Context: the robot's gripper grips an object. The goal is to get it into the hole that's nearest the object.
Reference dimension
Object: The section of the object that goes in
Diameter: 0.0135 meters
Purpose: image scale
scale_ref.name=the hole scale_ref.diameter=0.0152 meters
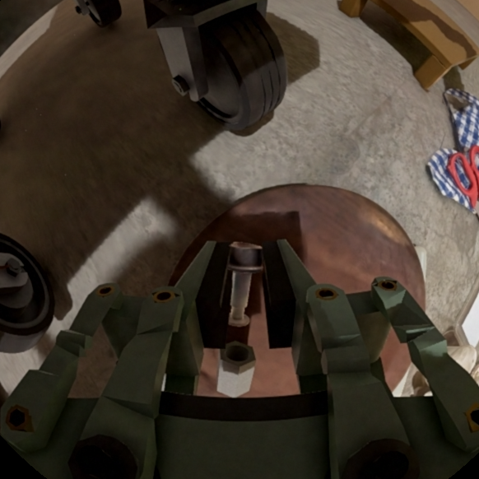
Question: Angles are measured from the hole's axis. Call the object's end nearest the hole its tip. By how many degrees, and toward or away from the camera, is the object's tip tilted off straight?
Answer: 6 degrees, toward the camera.
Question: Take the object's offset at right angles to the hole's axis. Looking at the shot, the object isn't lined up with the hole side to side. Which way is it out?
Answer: Left
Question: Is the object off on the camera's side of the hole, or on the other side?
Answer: the camera's side
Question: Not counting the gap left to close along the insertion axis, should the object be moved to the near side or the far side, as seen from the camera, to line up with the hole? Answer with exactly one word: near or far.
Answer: far
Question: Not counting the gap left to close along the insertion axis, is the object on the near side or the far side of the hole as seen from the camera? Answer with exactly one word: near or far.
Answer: near
